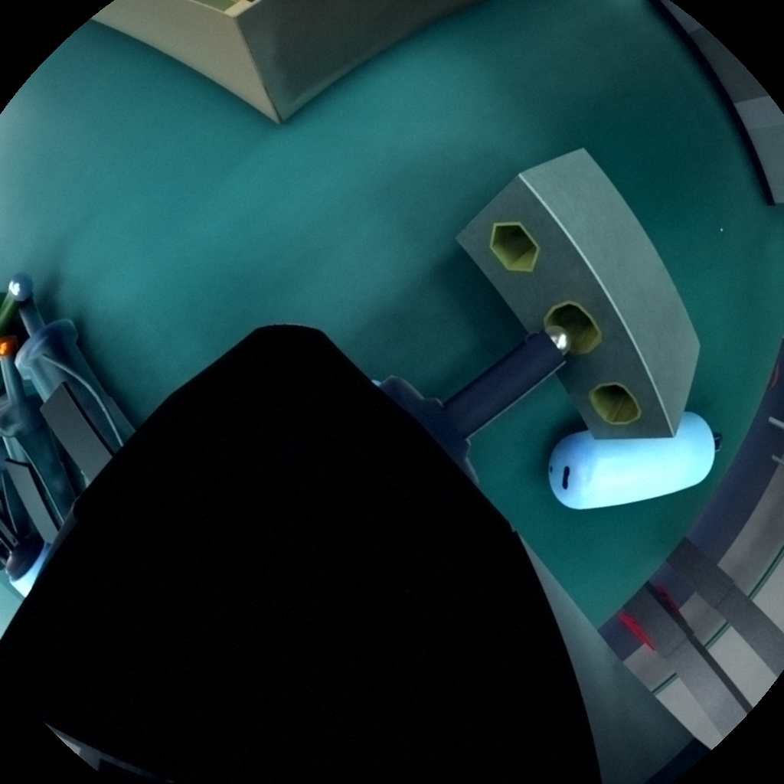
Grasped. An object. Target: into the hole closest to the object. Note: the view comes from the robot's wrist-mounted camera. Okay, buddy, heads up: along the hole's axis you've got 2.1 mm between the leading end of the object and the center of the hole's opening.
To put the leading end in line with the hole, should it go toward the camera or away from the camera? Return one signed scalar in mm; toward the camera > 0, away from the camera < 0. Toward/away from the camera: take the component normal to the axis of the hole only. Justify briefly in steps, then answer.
Leading end at x=567, y=332, hole at x=571, y=329
Gap along the axis ≈ 2.1 mm
Pushed straight in, it lands at x=570, y=327
Its miss has a component of 0.7 px toward the camera
Scale that way ≈ 2.94 px/mm
Offset = 0.7 / 2.94 = 0.2 mm
Answer: -0.2
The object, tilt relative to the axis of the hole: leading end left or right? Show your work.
Leading end at x=567, y=332
30 mm back along its center line: x=470, y=409
If it were straight, that would be at x=497, y=417
The difference has a component of 29.6 px left
At about 4.66 px/mm, that's 29.6 / 4.66 = 6.4 mm
Its tail end leans asin(6.4 / 30) = 12° that way, so its leading end points right
Answer: right
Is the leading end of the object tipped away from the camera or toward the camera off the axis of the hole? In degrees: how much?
toward, 27°
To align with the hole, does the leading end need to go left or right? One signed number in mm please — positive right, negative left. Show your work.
Leading end at x=567, y=332, hole at x=571, y=329
Gap along the axis ≈ 2.1 mm
Pushed straight in, it lands at x=570, y=327
Its miss has a component of 2.0 px left
Scale that way ≈ 4.1 px/mm
Offset = 2.0 / 4.1 = 0.5 mm
Answer: 0.5
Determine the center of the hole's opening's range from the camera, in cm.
8.4 cm
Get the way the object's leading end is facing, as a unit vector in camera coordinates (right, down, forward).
[0.77, -0.61, -0.20]
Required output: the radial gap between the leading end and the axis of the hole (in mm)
0.5 mm
